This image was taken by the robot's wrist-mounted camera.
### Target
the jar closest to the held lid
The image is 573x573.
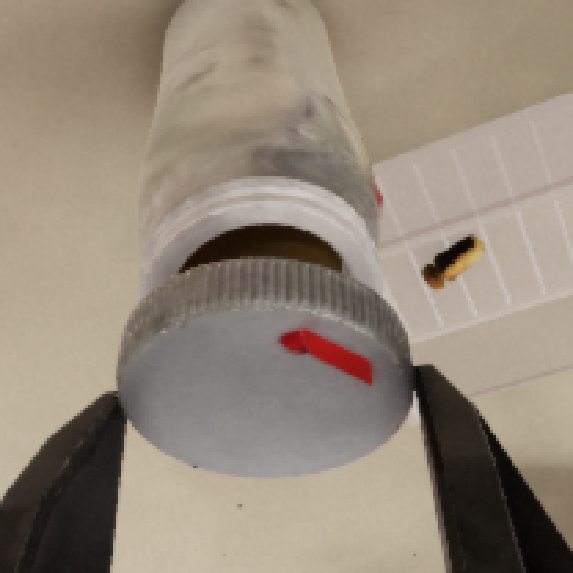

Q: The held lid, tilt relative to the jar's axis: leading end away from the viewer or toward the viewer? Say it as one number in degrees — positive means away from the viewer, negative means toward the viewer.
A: -5

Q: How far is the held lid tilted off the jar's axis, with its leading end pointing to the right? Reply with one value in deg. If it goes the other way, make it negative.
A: 3

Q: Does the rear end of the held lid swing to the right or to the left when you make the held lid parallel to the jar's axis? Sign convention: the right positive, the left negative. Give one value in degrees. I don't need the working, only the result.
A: 3

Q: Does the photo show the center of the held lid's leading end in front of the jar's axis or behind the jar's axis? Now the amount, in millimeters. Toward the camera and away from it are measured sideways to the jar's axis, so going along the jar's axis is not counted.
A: Behind, 5.5 mm

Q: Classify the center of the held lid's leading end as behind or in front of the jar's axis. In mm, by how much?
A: Behind, 5.5 mm
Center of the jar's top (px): (260, 298)
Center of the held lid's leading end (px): (263, 355)
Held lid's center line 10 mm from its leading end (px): (263, 407)
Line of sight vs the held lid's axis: 54 degrees
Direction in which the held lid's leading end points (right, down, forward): [0.04, -0.57, 0.82]
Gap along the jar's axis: 8.4 mm
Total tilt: 6 degrees
